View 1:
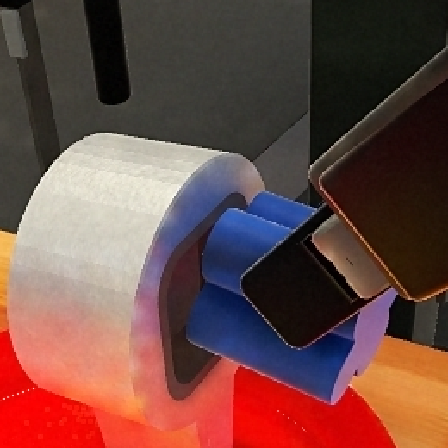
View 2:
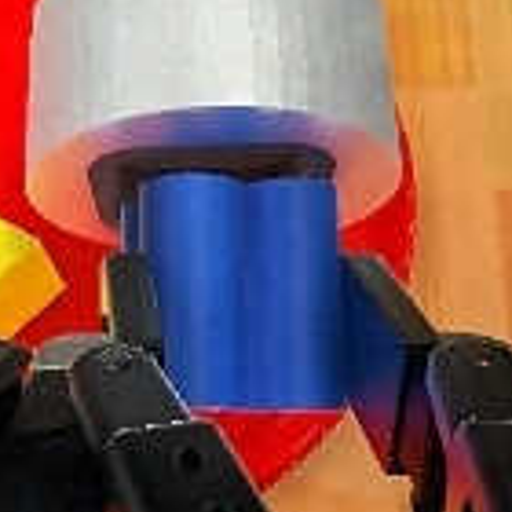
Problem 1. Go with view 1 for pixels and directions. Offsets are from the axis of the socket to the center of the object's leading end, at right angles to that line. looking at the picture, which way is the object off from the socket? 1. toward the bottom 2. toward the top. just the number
2
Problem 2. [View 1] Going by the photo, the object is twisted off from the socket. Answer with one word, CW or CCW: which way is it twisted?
CW
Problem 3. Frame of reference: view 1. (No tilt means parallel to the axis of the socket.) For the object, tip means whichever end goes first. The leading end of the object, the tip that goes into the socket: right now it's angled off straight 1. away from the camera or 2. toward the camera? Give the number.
2
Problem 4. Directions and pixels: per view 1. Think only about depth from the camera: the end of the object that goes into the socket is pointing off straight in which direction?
Toward the camera
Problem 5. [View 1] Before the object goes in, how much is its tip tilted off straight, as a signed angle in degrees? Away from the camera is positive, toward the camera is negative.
-5°
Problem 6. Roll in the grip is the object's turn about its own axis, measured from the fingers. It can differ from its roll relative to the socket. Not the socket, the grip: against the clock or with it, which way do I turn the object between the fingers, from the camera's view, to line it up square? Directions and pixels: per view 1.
against
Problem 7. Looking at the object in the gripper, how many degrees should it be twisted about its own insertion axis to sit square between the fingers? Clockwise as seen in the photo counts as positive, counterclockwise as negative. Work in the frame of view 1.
-8°
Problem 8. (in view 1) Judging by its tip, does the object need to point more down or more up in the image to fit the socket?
down
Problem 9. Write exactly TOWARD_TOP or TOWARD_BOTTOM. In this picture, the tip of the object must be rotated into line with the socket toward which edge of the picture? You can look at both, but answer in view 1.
TOWARD_BOTTOM
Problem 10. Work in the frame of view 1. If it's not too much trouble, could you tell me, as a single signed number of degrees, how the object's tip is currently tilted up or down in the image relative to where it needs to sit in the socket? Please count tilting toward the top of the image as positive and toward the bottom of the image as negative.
+8°
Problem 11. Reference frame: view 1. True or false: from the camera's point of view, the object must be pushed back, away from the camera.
True
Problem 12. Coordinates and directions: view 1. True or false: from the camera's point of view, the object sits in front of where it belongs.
True
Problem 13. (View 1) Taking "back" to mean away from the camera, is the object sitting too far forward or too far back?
too far forward
